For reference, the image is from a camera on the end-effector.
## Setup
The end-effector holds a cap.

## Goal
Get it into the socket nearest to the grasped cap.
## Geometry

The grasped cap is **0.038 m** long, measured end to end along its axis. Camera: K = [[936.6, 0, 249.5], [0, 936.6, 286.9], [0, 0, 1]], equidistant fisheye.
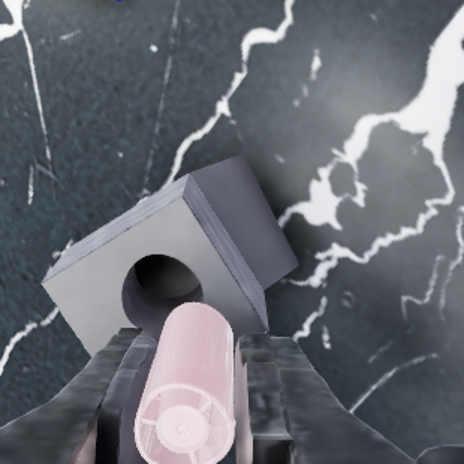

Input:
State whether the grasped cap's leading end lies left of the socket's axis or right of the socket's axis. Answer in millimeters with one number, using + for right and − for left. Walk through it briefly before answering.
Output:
Leading end at [196, 336], socket at [161, 295]
Gap along the axis ≈ 2.5 mm
Pushed straight in, it lands at [197, 332]
Its miss has a component of 42.1 px right
Scale that way ≈ 6.04 px/mm
Offset = 42.1 / 6.04 = 7.0 mm
Final answer: 7.0
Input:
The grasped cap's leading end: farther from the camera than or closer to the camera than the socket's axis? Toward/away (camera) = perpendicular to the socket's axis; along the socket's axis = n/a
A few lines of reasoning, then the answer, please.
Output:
Leading end at [196, 336], socket at [161, 295]
Gap along the axis ≈ 2.5 mm
Pushed straight in, it lands at [197, 332]
Its miss has a component of 29.9 px farther from the camera
Scale that way ≈ 5.78 px/mm
Offset = 29.9 / 5.78 = 5.2 mm
Final answer: Farther
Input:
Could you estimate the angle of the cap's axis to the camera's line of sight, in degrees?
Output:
18°
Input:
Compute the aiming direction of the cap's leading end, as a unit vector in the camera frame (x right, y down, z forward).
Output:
[-0.01, -0.26, 0.97]
